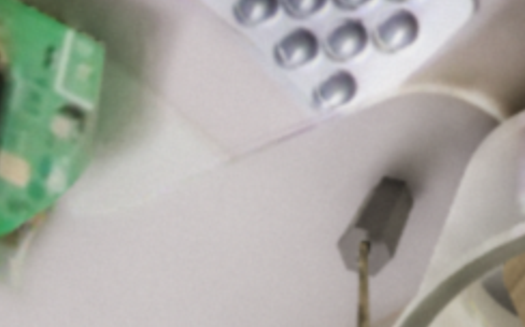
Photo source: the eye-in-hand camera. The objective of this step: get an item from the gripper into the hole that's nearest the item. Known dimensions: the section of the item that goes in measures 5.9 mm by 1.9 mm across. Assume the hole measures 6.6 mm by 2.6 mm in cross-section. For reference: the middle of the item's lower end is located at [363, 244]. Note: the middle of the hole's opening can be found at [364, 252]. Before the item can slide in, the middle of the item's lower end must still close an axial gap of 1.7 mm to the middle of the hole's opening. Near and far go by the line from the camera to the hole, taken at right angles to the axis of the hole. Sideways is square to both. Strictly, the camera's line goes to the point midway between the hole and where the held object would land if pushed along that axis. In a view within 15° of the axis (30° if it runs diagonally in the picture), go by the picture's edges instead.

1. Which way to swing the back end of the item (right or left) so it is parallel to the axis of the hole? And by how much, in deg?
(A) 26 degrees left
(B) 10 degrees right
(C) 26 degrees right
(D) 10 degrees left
D

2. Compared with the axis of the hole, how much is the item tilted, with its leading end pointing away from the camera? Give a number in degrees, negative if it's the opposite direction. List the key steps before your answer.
Leading end at [363, 244]
30 mm back along its center line: [363, 303]
If it were straight, that would be at [328, 312]
The difference has a component of 21.4 px toward the camera
At about 4.1 px/mm, that's 21.4 / 4.1 = 5.2 mm
Its back end leans asin(5.2 / 30) = 10° that way, so its leading end points away from the camera
Final answer: 10

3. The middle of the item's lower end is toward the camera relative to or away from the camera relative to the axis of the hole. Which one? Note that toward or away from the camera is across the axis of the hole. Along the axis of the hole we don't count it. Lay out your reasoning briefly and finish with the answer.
Leading end at [363, 244], hole at [364, 252]
Gap along the axis ≈ 1.7 mm
Pushed straight in, it lands at [364, 242]
Its miss has a component of 9.5 px toward the camera
Scale that way ≈ 3.37 px/mm
Offset = 9.5 / 3.37 = 2.8 mm
Final answer: Toward
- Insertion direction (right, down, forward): [0.19, -0.32, 0.93]
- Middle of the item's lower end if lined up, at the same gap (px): [362, 255]
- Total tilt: 14 degrees
